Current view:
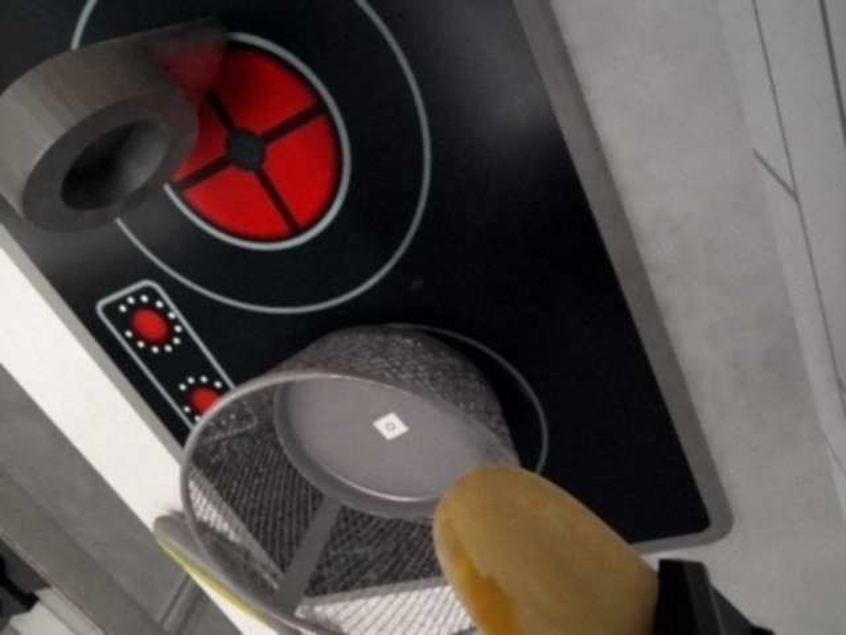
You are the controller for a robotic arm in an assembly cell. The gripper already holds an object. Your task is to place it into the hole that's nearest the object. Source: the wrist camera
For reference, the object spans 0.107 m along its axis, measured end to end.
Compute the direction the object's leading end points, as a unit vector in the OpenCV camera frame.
[-0.72, -0.69, 0.00]
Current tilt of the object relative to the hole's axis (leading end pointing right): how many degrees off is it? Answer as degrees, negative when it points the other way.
-5
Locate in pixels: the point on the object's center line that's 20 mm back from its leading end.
(519, 551)
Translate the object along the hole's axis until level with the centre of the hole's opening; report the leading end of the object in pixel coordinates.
(131, 122)
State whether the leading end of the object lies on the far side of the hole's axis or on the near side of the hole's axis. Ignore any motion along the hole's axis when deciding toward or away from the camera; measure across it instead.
Near side
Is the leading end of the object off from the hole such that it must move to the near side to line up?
No
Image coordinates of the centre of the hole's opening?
(118, 167)
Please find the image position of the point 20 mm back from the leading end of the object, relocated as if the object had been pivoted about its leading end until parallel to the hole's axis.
(515, 557)
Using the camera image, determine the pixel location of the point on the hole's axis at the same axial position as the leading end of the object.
(416, 507)
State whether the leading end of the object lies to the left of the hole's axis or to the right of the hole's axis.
Right
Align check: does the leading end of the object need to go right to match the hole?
No
